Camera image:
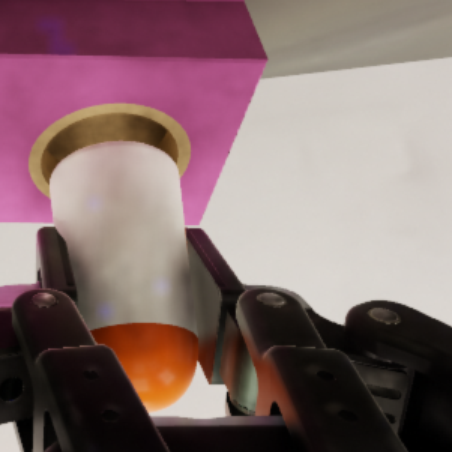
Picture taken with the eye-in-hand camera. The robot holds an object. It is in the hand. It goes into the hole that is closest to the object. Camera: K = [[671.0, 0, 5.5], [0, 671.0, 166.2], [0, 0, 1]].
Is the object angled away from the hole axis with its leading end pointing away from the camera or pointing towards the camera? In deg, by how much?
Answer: Towards, 7.7°
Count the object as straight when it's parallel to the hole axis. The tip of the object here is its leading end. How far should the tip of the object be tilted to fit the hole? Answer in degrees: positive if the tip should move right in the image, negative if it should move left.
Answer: -1.5°
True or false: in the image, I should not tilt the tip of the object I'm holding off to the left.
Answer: False
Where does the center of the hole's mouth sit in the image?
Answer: (108, 162)
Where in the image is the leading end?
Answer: (112, 173)
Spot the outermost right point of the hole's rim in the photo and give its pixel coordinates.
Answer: (178, 152)
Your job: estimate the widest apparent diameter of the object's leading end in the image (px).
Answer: 124 px
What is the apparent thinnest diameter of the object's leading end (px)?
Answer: 66 px
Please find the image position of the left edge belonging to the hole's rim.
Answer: (41, 171)
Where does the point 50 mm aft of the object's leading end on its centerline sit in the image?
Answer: (133, 361)
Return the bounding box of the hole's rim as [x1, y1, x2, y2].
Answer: [41, 113, 178, 204]
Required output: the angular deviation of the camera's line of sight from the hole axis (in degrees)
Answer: 48.8°
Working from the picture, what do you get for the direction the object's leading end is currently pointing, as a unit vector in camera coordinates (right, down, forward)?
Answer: [-0.01, -0.83, 0.55]
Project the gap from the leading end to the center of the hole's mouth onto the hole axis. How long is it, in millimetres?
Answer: 3.8 mm
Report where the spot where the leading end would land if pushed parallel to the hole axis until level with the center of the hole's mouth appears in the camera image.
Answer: (110, 162)
